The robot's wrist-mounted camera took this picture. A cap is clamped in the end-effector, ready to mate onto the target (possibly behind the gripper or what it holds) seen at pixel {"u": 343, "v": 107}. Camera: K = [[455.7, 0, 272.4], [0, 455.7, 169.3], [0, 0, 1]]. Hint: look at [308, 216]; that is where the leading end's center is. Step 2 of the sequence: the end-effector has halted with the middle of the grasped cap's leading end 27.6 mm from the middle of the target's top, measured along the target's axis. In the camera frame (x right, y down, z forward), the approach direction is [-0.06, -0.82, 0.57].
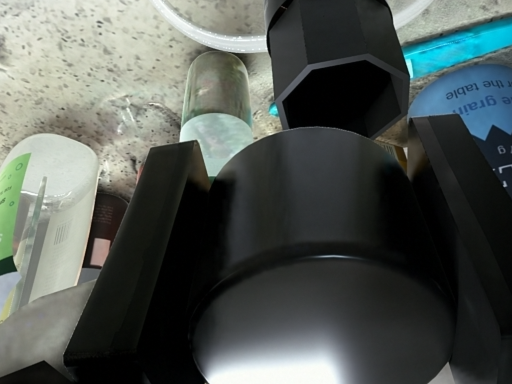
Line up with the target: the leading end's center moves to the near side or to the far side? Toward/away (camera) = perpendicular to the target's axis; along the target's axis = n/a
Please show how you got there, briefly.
Leading end at [308, 216], target at [343, 107]
Gap along the axis ≈ 27.6 mm
Pushed straight on, it lands at [294, 95]
Its miss has a component of 20.1 px to the near side
Scale that way ≈ 3.33 px/mm
Offset = 20.1 / 3.33 = 6.0 mm
Answer: Far side
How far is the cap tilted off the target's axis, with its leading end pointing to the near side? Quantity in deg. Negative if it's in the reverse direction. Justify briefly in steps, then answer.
If it were straight, the cap would be seen about 61° from end-on
It's seen about 39° from end-on
Its rear end leans 61 - 39 = 22° to the near side, so its leading end points to the far side
Answer: -22
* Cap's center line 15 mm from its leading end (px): [312, 284]
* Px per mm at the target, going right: 4.9
